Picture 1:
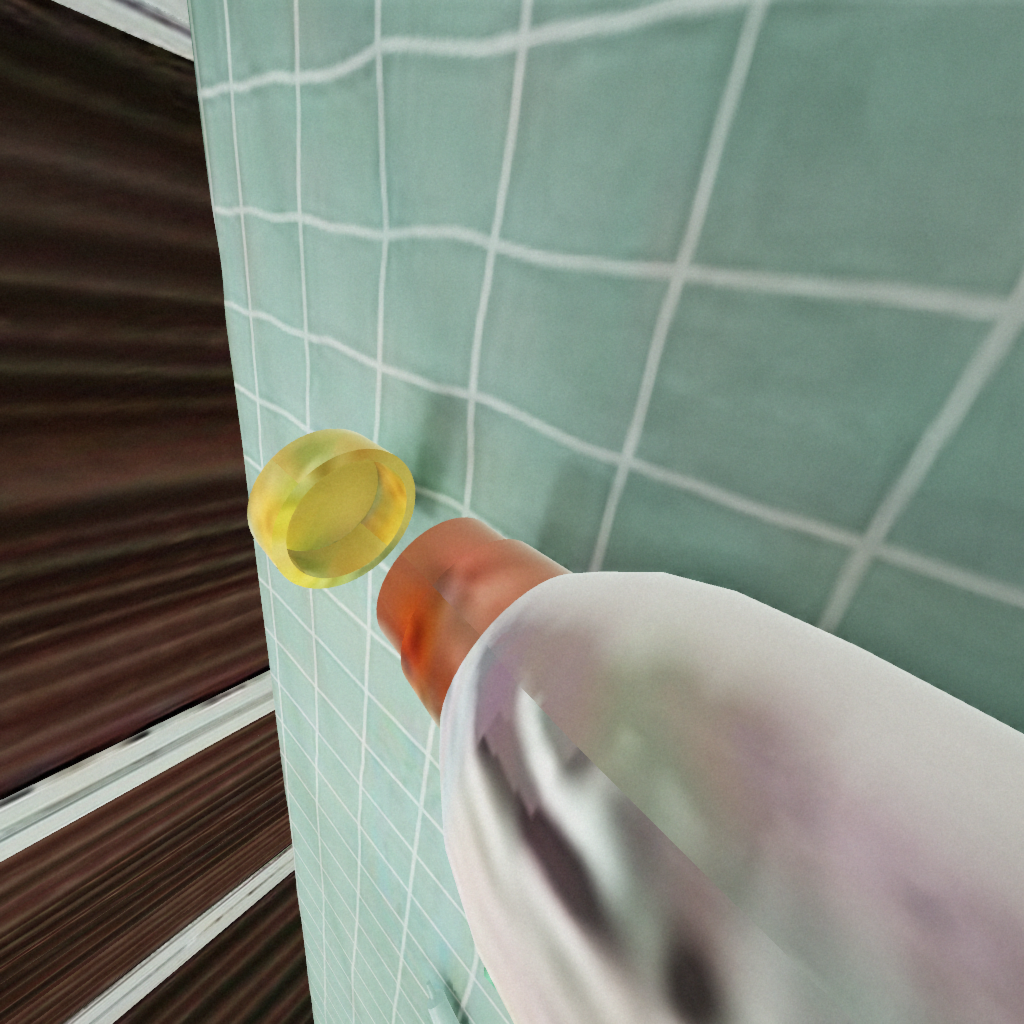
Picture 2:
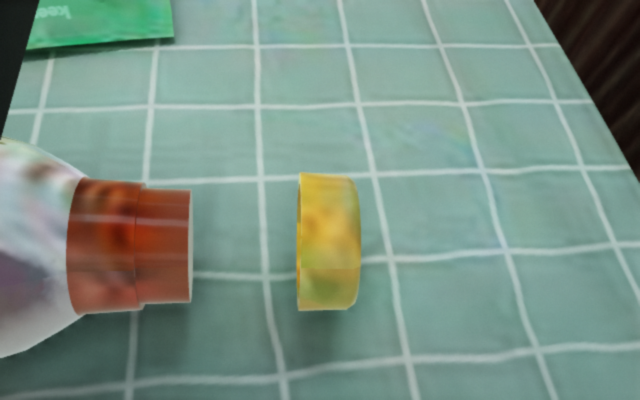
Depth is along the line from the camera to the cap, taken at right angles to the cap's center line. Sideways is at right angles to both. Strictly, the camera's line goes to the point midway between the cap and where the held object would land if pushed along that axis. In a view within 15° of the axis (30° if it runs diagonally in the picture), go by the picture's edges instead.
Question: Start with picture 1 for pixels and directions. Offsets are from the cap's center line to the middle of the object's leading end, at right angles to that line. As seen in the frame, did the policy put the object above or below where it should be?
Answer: Above

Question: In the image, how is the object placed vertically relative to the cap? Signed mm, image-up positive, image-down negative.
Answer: +2.5 mm

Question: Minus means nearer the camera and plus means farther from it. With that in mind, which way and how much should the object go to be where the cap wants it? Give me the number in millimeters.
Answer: -1.8 mm

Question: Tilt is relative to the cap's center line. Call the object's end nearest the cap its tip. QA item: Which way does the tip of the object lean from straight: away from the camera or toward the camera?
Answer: The tip leans 8.7° away from the camera.

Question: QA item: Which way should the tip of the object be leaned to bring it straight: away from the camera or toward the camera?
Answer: The tip should be leaned 8.7° toward the camera.
